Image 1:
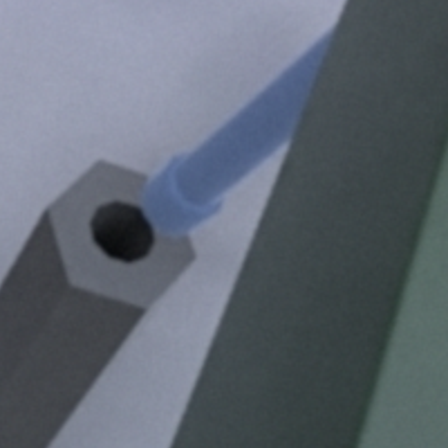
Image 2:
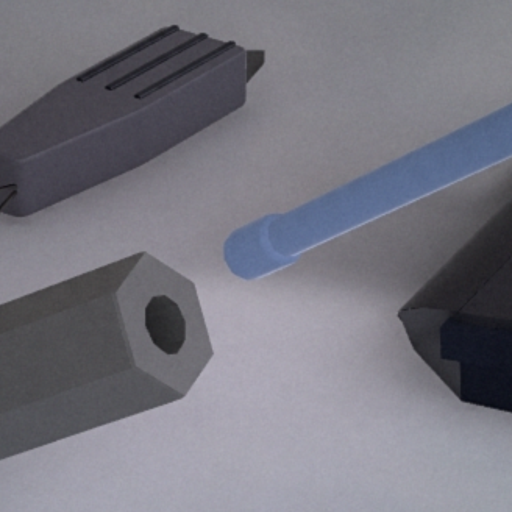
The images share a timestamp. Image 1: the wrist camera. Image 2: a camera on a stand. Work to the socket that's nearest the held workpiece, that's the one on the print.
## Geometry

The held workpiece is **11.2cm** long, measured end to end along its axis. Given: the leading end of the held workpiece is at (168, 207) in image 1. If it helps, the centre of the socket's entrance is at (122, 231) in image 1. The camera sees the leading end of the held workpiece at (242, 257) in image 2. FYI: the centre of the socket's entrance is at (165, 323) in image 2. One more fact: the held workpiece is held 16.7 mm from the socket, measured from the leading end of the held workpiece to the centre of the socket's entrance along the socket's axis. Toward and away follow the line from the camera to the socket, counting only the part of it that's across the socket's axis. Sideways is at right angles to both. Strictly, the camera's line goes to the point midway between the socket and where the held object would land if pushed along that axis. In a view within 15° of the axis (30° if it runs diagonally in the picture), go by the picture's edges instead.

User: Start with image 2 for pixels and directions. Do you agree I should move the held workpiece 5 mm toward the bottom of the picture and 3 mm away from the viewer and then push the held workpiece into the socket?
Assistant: Not yet. Swing the held workpiece's back end 5° toward the bottom of the picture and 8° away from the viewer, pivoting on its leading end. Then make that move, and slide it straight in.
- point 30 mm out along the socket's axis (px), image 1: (209, 99)
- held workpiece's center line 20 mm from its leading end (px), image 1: (244, 142)
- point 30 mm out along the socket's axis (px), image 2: (353, 256)
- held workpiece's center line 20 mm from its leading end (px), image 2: (353, 199)
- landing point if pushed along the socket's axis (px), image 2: (139, 294)
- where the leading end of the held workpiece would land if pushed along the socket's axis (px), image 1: (121, 276)
